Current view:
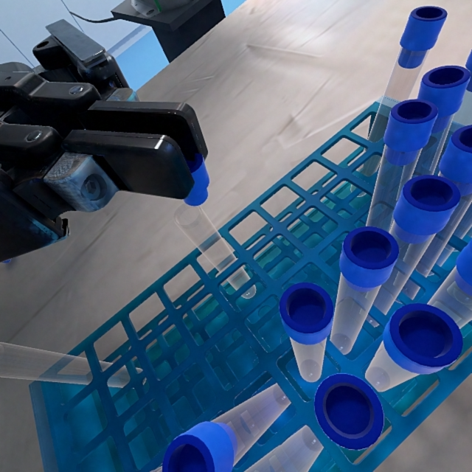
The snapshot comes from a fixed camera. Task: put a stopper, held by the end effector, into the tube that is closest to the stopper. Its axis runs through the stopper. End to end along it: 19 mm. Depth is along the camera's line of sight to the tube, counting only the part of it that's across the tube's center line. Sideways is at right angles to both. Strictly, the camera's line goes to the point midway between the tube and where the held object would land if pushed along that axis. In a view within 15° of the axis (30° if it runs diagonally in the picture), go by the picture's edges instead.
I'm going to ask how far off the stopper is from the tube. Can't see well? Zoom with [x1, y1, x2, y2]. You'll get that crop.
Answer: [140, 160, 240, 260]
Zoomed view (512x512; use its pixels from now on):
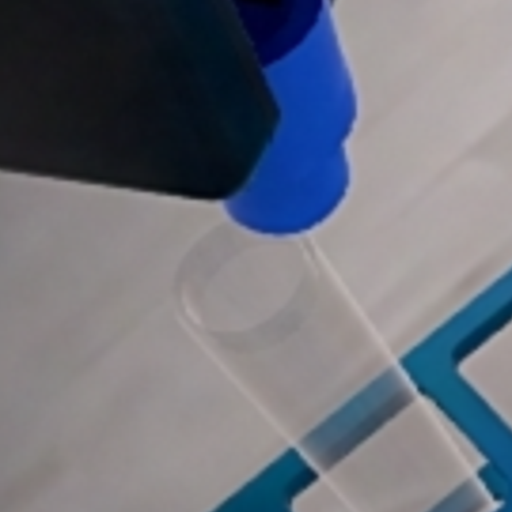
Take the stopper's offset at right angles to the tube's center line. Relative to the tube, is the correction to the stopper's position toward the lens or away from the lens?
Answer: Toward the lens
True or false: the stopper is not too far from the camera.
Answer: False
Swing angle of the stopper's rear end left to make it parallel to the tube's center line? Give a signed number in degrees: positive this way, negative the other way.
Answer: 10
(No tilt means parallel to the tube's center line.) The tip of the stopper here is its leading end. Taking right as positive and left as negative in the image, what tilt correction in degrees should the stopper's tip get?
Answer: 10°
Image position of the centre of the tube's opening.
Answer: (242, 276)
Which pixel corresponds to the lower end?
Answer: (287, 189)
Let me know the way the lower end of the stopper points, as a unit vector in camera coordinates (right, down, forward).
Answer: [0.09, 0.51, 0.85]
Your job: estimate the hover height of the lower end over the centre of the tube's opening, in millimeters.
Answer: 1.7 mm
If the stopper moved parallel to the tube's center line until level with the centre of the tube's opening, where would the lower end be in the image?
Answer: (296, 202)
